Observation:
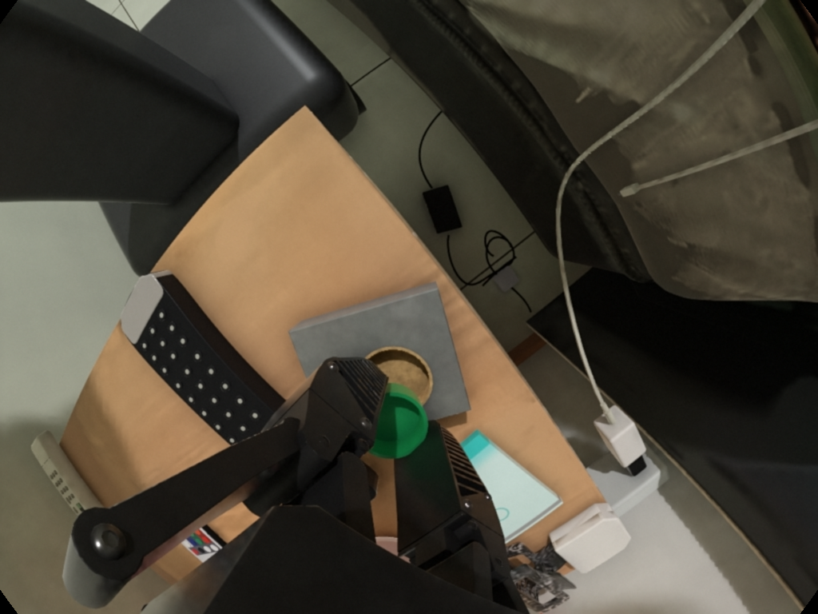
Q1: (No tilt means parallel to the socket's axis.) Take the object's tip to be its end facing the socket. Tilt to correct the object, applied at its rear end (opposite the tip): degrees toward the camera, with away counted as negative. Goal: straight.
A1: -9.5°
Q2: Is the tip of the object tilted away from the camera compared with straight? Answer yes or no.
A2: yes
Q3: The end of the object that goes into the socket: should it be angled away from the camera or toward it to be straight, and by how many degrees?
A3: Toward the camera, 9.5°
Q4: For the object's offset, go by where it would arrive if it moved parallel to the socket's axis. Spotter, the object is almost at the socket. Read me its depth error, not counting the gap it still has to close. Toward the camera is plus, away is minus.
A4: -12.2 mm
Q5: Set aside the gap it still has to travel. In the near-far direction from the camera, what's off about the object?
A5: It's too far from the camera.
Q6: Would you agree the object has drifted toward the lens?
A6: No
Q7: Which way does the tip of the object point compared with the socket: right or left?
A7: Left
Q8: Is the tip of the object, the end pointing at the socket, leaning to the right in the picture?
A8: No
